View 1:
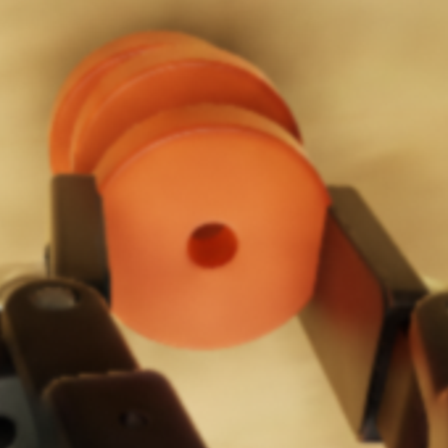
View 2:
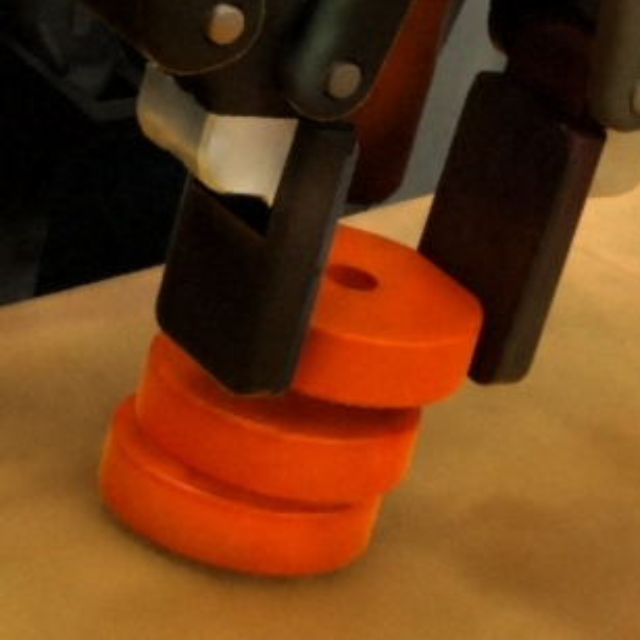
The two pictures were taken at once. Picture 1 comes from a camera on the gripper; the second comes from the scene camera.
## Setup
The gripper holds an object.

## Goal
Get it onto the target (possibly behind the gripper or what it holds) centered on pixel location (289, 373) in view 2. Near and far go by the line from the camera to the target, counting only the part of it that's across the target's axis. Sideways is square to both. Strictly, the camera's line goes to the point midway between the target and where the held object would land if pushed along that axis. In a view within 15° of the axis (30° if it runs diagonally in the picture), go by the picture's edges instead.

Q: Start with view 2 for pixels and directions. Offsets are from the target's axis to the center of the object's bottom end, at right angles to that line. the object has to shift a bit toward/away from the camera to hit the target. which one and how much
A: away, 2 mm
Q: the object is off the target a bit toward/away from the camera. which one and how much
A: toward, 2 mm
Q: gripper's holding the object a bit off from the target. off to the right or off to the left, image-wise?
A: to the right
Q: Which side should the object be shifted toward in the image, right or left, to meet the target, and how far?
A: Left, 4 mm
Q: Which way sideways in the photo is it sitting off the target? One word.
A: right
